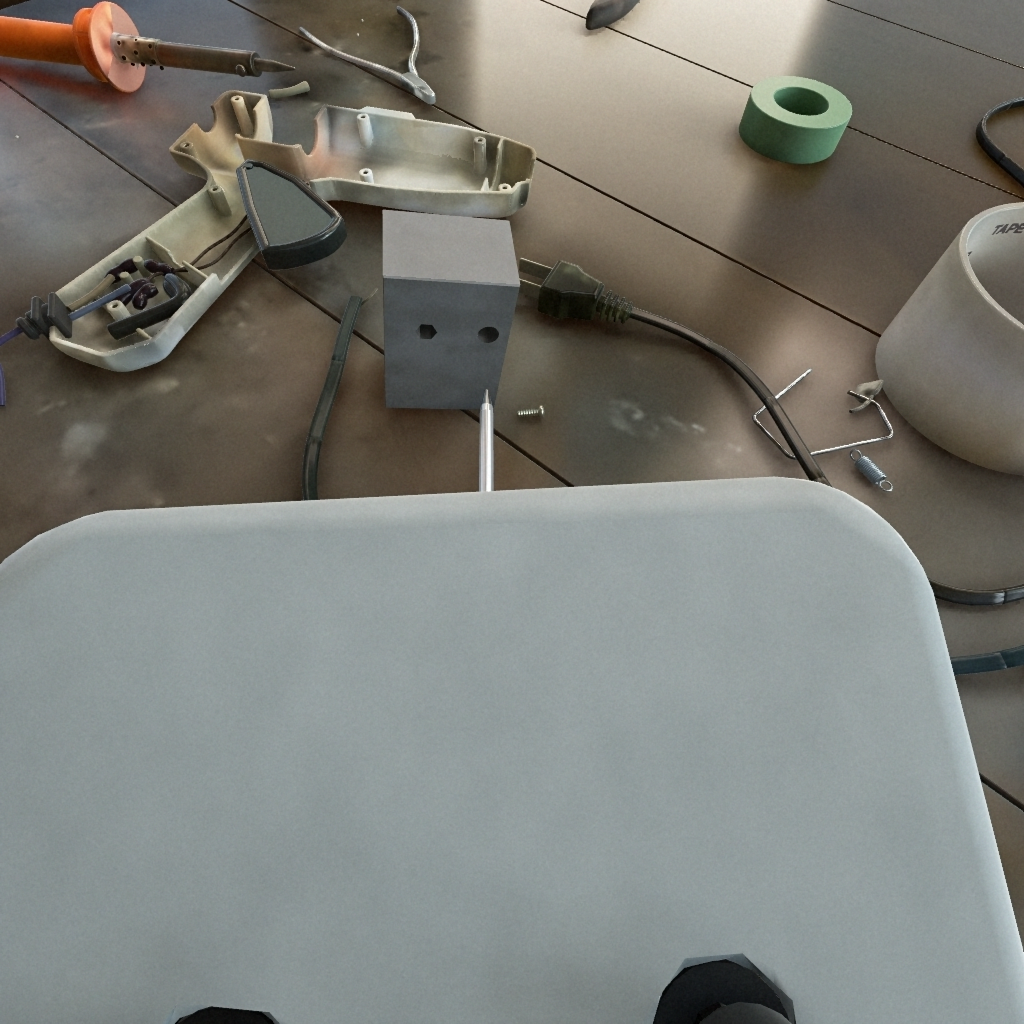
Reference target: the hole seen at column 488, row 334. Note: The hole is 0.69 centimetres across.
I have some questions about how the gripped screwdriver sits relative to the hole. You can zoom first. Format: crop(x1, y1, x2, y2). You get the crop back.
crop(400, 270, 600, 470)
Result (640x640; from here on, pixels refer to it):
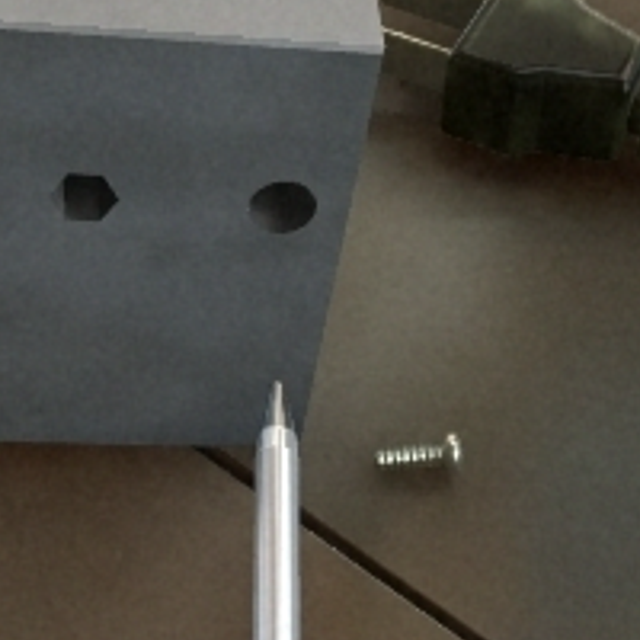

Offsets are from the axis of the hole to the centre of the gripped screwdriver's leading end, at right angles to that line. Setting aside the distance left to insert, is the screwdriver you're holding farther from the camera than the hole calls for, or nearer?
Farther

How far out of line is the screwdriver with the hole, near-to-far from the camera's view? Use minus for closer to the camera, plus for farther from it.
+9 mm

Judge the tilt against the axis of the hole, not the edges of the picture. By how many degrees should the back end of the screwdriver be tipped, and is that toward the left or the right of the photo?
5°, toward the right.

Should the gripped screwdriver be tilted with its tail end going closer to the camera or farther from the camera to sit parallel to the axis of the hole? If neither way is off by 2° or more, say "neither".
neither
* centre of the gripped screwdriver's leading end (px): [277, 384]
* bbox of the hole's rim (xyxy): [247, 181, 316, 233]
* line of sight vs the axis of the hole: 44°
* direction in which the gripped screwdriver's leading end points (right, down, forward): [-0.02, -0.87, 0.49]
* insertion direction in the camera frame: [-0.11, -0.86, 0.50]
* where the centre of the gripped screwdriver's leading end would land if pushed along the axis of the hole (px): [264, 278]
